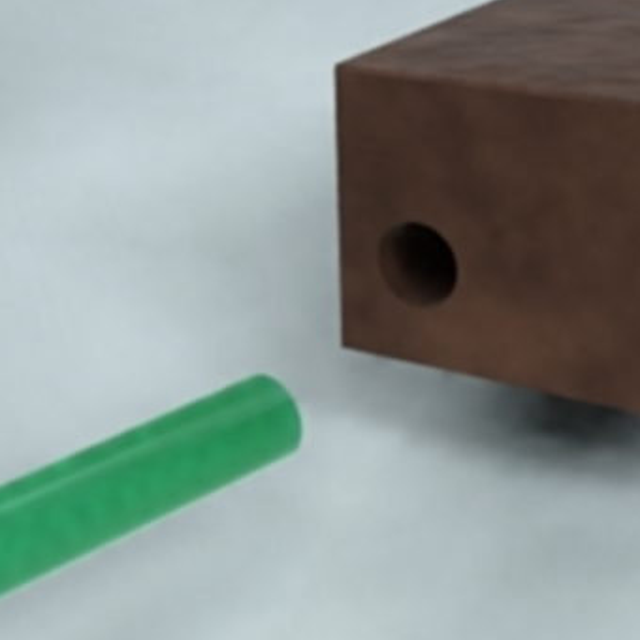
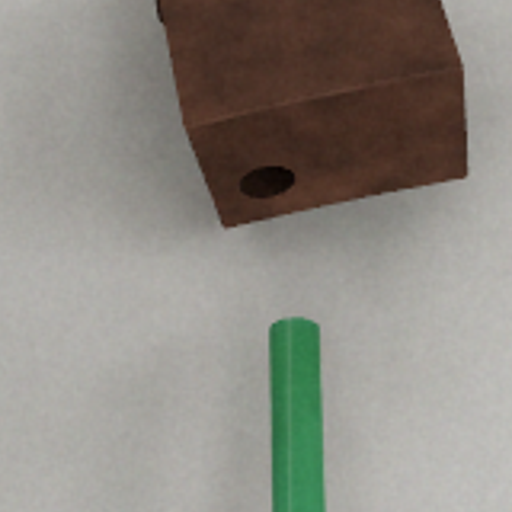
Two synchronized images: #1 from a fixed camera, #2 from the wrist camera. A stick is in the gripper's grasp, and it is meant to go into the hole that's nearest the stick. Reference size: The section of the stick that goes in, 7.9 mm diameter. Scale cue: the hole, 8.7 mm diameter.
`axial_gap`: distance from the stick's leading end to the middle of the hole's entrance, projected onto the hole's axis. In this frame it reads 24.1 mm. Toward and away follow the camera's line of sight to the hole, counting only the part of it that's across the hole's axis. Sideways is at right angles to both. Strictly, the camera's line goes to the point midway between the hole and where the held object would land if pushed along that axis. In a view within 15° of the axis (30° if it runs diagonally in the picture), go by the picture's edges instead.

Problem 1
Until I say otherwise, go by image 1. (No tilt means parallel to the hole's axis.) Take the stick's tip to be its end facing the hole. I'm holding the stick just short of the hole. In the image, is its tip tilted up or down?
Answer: Down

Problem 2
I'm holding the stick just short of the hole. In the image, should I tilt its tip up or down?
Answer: Up

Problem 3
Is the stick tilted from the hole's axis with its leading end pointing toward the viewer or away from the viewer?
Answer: toward

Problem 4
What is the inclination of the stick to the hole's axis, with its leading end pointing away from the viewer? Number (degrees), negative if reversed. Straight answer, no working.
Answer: -7

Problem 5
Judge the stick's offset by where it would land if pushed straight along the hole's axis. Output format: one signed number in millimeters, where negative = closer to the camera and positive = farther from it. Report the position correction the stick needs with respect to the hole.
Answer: -4.7

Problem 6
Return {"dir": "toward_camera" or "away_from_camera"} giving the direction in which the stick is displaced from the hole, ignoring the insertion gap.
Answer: {"dir": "away_from_camera"}

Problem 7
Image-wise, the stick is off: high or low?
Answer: Low

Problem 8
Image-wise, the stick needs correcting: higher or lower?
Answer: Higher
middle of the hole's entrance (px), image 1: (417, 264)
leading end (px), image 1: (268, 417)
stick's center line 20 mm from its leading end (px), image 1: (96, 497)
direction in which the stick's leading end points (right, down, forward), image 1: [0.68, -0.23, 0.70]
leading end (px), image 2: (294, 329)
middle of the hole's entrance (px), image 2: (267, 182)
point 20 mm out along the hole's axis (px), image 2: (289, 285)
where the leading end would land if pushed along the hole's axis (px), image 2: (267, 205)
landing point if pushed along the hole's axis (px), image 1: (408, 326)

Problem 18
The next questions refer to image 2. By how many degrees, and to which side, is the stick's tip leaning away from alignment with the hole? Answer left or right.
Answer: 9 degrees, right
